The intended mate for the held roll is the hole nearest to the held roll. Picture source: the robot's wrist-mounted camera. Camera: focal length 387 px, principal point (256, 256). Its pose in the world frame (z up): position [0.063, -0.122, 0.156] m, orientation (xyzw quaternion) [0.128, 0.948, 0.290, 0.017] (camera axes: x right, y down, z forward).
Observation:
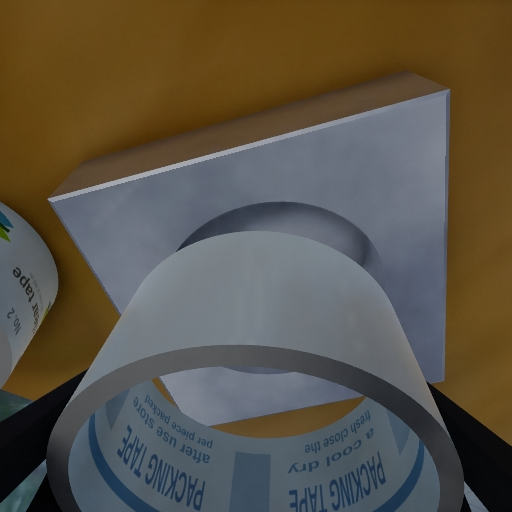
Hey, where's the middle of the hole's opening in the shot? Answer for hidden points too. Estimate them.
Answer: (274, 301)
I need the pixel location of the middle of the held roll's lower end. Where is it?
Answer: (260, 356)
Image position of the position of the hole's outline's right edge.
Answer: (384, 291)
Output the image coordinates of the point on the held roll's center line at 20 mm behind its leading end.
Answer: (256, 407)
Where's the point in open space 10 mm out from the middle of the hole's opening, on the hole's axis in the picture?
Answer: (276, 318)
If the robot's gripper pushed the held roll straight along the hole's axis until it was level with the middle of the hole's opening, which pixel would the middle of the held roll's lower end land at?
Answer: (255, 283)
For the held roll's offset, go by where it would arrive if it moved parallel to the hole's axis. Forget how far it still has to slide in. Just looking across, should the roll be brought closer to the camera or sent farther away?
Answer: farther away
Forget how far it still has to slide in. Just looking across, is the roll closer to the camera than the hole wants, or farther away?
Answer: closer
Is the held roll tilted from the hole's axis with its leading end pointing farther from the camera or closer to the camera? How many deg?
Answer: 7° farther
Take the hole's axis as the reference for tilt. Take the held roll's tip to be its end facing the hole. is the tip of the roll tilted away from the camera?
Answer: yes
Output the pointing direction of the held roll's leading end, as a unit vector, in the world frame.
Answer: [-0.07, 0.13, -0.99]
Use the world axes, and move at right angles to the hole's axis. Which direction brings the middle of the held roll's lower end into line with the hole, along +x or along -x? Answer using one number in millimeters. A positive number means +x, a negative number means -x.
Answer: -5.2
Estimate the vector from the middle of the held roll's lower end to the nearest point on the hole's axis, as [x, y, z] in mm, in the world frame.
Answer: [-5.2, 10.9, 0.0]
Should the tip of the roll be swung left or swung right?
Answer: It should be swung left.
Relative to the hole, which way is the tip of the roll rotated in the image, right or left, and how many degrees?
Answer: Right, 5 degrees
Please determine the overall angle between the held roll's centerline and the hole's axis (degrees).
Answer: 9
